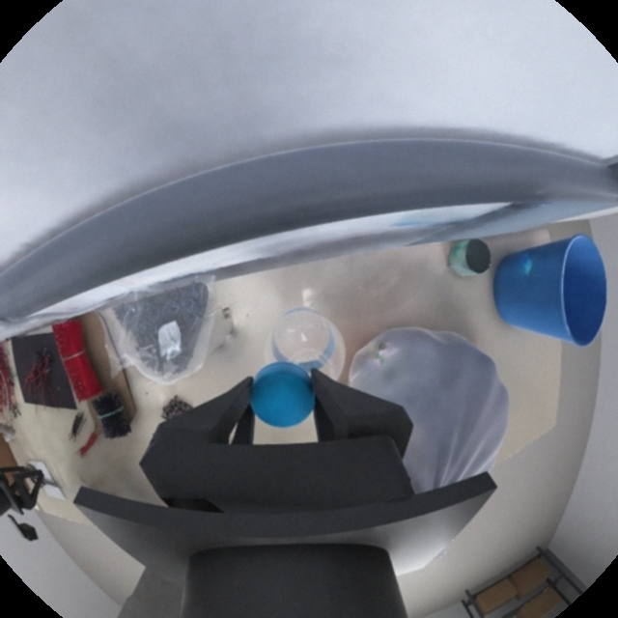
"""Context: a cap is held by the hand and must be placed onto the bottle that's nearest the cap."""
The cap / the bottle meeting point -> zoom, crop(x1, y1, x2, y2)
crop(190, 320, 340, 470)
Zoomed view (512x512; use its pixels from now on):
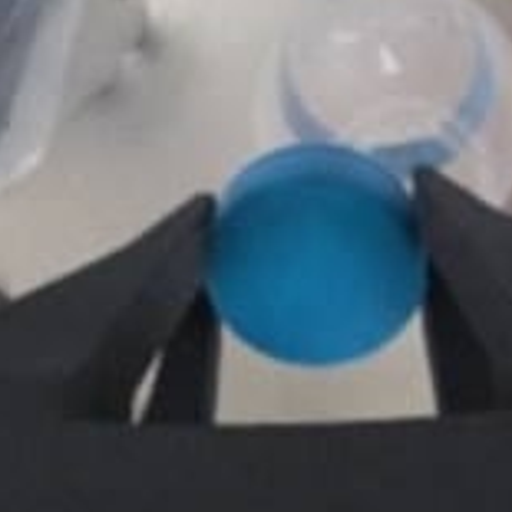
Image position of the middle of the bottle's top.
[411, 207]
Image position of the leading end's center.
[316, 237]
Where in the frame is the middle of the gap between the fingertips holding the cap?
[315, 213]
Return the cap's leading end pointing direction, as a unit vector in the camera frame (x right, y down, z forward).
[-0.06, -0.16, 0.99]
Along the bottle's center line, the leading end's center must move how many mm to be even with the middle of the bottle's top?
3.7 mm
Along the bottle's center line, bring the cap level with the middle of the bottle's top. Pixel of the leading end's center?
[317, 230]
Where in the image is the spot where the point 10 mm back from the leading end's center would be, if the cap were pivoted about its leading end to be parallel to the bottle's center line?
[314, 260]
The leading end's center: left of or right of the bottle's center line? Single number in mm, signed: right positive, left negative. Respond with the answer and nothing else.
-15.1
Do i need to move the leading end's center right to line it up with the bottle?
Yes
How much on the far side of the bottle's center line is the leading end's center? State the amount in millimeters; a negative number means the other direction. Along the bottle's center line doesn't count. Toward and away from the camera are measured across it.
3.3
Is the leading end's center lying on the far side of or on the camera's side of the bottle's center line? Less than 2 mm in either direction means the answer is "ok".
Far side
